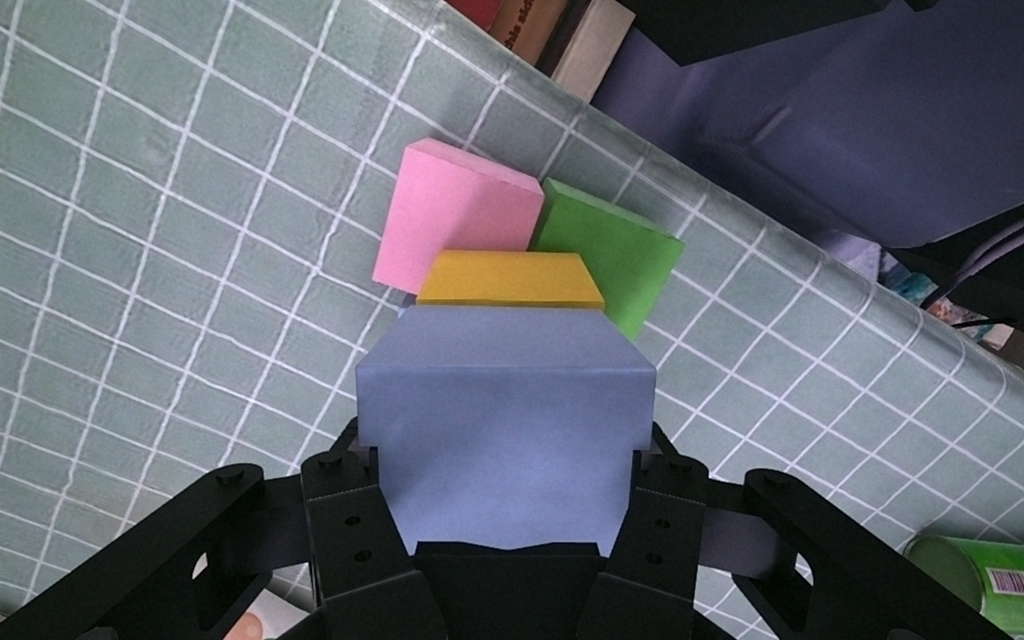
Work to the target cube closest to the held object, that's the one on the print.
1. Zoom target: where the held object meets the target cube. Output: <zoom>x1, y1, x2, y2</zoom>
<zoom>260, 130, 770, 640</zoom>
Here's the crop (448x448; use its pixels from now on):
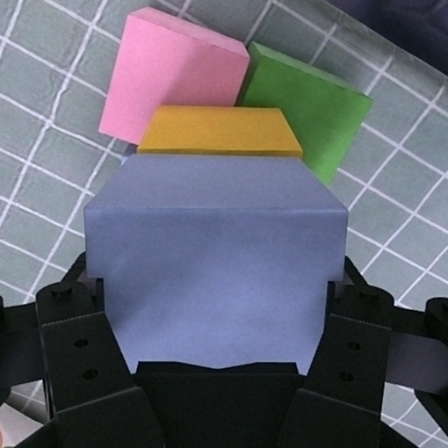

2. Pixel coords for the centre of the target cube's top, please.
(218, 223)

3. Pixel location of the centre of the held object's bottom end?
(214, 233)

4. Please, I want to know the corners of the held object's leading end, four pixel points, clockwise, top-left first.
(131, 152), (300, 156), (290, 307), (135, 304)

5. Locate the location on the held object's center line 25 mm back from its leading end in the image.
(214, 258)

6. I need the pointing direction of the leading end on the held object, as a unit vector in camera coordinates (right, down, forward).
[-0.02, -0.23, 0.97]

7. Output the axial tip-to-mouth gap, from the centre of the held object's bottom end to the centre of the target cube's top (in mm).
8.4

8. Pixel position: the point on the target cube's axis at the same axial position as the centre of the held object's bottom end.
(218, 233)

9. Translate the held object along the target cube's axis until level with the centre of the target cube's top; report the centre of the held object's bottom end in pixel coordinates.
(214, 223)

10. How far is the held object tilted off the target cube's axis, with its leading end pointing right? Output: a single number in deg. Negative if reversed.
0

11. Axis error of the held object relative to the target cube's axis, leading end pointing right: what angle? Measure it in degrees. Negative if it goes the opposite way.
0

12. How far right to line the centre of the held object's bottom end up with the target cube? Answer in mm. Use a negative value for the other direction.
1.7

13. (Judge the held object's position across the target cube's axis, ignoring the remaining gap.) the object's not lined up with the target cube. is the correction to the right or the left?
to the right

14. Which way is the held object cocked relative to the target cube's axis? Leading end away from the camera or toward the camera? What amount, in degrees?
9° away

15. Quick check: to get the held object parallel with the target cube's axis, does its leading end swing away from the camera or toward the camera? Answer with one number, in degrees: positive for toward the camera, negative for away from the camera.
9

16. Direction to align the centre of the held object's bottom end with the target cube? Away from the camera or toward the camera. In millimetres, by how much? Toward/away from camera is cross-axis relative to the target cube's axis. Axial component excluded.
0.1 mm toward
